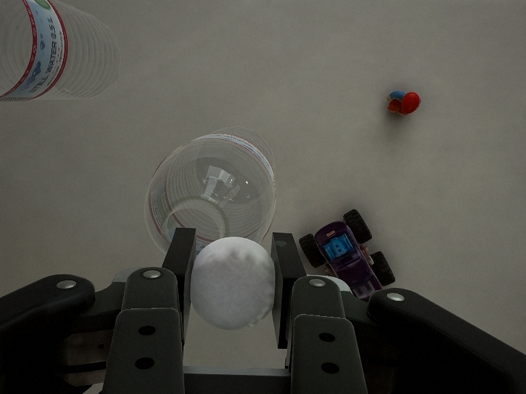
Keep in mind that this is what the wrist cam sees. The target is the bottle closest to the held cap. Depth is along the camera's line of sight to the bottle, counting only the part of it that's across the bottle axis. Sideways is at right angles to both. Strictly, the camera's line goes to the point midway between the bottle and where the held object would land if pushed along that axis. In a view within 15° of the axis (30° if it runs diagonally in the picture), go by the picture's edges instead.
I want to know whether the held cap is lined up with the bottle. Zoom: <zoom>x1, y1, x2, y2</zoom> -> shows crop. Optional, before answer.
<zoom>90, 104, 380, 394</zoom>
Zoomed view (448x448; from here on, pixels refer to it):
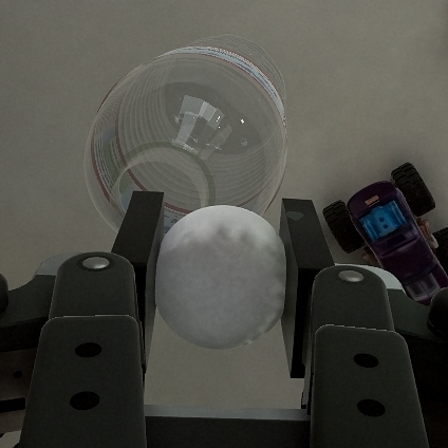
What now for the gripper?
Swing the held cap's rear end 4° left, pivoting on its leading end. Move the held cap 19.3 mm left. Then push it straight on.
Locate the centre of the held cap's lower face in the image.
(222, 267)
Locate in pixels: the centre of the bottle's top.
(155, 205)
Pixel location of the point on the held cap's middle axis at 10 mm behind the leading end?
(222, 287)
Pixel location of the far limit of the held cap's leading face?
(199, 324)
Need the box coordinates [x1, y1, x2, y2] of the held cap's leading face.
[156, 204, 287, 327]
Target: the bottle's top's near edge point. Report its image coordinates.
(170, 164)
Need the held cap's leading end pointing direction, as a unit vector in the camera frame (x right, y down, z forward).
[-0.06, -0.22, 0.97]
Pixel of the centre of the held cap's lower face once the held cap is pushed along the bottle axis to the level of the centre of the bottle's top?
(229, 232)
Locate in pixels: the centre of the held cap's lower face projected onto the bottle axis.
(137, 237)
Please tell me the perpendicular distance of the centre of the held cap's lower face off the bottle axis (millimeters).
19.3
